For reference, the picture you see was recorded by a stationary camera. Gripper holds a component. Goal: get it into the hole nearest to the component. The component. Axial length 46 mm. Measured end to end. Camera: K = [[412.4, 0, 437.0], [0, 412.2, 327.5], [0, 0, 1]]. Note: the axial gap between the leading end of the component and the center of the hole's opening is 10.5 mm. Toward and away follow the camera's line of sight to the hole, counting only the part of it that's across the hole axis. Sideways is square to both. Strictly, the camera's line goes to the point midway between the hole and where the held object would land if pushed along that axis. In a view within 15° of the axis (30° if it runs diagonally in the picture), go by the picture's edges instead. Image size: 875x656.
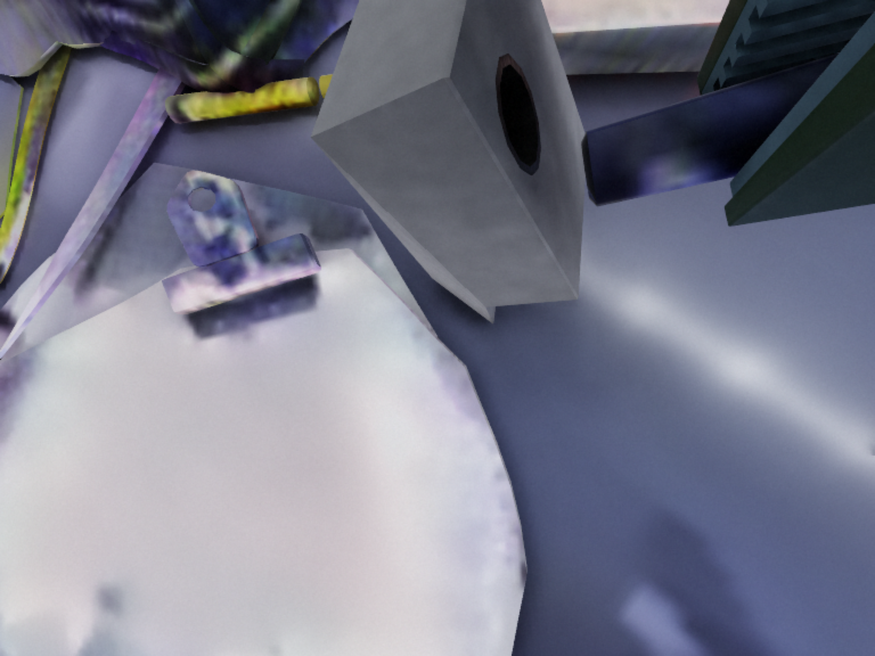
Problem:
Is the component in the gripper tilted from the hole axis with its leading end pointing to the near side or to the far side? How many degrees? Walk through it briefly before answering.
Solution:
If it were straight, the component would be seen about 79° from end-on
It's seen about 89° from end-on
Its back end leans 89 - 79 = 10° to the far side, so its leading end points to the near side
=> Near side, 10 degrees
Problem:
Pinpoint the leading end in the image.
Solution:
[585, 171]
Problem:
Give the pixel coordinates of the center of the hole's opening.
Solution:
[520, 118]
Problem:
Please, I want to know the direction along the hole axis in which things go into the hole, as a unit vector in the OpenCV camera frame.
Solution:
[-0.84, 0.05, 0.54]
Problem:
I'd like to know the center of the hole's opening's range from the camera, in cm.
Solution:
8.6 cm
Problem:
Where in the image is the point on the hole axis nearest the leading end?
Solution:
[579, 98]
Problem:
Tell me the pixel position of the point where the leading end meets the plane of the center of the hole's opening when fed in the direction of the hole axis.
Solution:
[527, 185]
